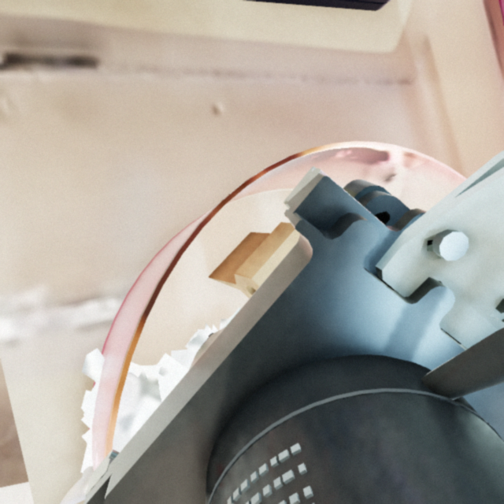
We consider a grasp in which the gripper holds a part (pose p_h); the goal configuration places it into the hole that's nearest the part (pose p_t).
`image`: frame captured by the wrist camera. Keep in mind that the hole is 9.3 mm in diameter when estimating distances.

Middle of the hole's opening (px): [253, 292]
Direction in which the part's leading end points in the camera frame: [0.47, -0.77, 0.43]
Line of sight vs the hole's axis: 70 deg
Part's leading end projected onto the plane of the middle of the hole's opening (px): [254, 291]
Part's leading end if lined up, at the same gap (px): [239, 308]
